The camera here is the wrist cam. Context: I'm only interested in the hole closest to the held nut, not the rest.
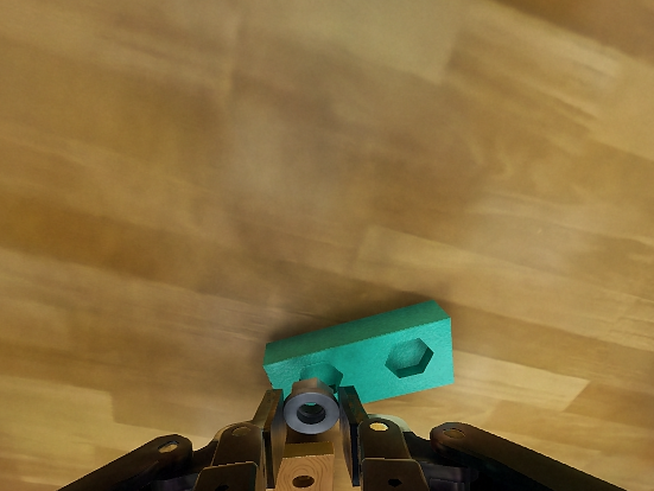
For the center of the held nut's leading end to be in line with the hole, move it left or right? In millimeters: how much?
Right, 5.1 mm
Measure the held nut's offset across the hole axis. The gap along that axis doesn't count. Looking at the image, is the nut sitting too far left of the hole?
Yes
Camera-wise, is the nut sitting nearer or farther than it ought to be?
nearer
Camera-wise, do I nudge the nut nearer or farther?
farther
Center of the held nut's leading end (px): (310, 394)
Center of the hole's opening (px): (320, 380)
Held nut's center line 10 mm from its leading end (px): (310, 410)
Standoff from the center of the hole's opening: 17.6 mm
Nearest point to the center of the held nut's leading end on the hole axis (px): (322, 405)
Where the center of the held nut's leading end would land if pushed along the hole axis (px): (309, 370)
